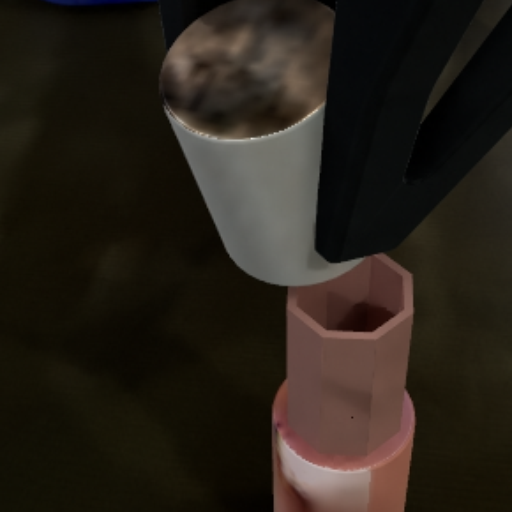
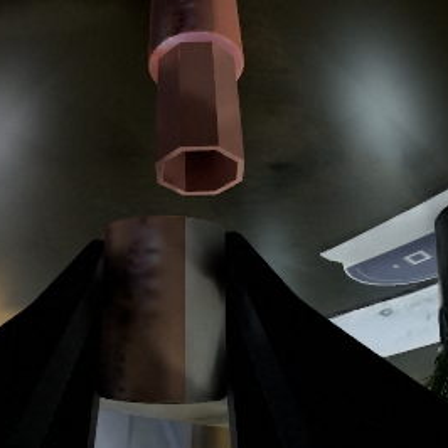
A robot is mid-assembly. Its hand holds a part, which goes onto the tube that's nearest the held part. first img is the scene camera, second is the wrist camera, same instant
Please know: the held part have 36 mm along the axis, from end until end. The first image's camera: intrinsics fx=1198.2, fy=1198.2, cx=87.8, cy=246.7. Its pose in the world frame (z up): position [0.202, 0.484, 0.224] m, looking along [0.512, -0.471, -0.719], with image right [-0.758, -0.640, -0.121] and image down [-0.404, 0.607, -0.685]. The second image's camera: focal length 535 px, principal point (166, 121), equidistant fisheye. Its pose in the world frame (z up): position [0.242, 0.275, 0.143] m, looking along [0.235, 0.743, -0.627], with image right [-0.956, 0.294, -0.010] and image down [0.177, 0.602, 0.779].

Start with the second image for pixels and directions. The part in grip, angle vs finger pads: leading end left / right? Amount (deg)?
0 degrees
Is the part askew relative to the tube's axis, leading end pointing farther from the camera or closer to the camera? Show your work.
If it were straight, the part would be seen about 63° from end-on
It's seen about 77° from end-on
Its rear end leans 77 - 63 = 14° farther from the camera, so its leading end points closer to the camera
Final answer: closer
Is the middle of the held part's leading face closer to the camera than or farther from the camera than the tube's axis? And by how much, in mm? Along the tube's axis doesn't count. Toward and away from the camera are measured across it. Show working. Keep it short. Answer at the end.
The second image: leading end at (164, 229), tube at (200, 172)
The first image: leading end at (304, 216), tube at (350, 291)
Let g be the gap along the axis, d the offset away from the second image's camera, and s the offset to the right in the second image
s ≈ -7.7 mm
In the second image it looks 12.1 mm out along the axis: 0.84 g + 0.55 d + 0.02 s = 12.1
In the first image it looks 11.0 mm out along the axis: 0.66 g - 0.53 d - 0.53 s = 11.0
Solving: g = 12.7 mm, d = 2.8 mm
Final answer: farther, 2.8 mm
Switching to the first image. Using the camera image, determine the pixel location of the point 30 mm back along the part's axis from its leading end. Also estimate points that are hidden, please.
(261, 90)
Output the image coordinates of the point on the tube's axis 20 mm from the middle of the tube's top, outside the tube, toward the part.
(354, 201)
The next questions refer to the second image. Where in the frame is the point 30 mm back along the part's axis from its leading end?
(162, 371)
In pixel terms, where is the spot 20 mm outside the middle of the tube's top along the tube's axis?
(202, 254)
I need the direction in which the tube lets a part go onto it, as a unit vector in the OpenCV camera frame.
[0.01, -0.78, 0.63]
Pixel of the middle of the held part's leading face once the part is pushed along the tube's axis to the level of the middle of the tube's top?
(165, 179)
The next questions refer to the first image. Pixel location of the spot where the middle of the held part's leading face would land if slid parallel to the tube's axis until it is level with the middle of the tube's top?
(303, 272)
